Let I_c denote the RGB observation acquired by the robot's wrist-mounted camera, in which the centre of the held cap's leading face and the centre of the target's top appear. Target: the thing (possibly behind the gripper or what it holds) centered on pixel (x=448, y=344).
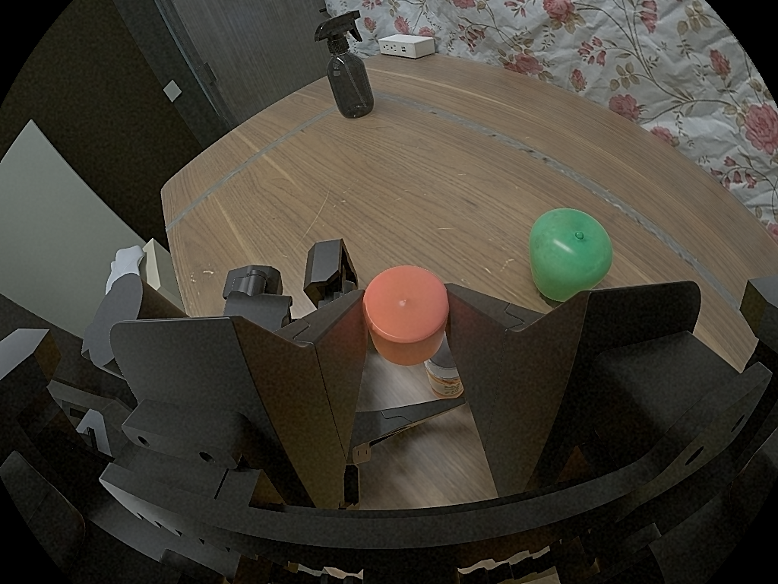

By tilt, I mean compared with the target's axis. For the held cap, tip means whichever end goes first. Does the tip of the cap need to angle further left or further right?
Further right
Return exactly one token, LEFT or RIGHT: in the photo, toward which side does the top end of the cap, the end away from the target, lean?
RIGHT
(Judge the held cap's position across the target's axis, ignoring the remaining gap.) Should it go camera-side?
No.
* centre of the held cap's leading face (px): (407, 330)
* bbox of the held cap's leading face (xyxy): [371, 299, 443, 365]
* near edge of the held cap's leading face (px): (412, 365)
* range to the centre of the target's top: 14.2 cm
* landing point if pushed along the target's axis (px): (415, 353)
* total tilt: 6.2 degrees
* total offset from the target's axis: 16.1 mm
